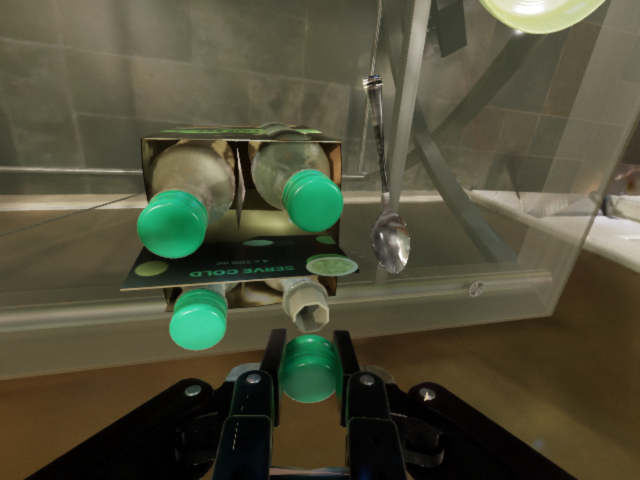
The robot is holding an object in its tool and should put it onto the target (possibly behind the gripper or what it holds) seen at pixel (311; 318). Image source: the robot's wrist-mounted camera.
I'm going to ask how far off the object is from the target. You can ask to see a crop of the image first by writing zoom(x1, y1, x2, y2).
zoom(220, 270, 360, 410)
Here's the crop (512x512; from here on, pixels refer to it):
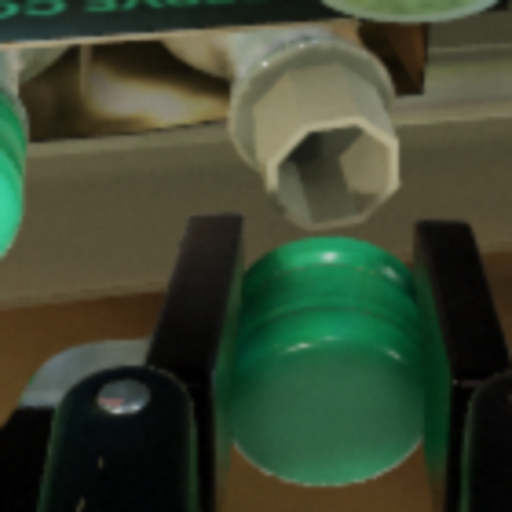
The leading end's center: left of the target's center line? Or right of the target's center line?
Left
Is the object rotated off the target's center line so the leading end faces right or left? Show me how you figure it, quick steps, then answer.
Leading end at (326, 309)
10 mm back along its center line: (326, 370)
If it were straight, that would be at (343, 368)
The difference has a component of 17.1 px left
At about 8.26 px/mm, that's 17.1 / 8.26 = 2.1 mm
Its back end leans asin(2.1 / 10) = 12° that way, so its leading end points right
Answer: Right
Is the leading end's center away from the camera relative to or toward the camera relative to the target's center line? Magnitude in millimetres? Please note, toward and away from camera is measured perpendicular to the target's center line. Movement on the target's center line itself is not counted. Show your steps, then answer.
Leading end at (326, 309), target at (333, 175)
Gap along the axis ≈ 17.2 mm
Pushed straight on, it lands at (302, 222)
Its miss has a component of 33.7 px away from the camera
Scale that way ≈ 5.45 px/mm
Offset = 33.7 / 5.45 = 6.2 mm
Answer: Away, 6.2 mm
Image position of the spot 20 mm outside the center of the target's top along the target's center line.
(367, 274)
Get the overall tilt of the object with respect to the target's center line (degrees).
12°
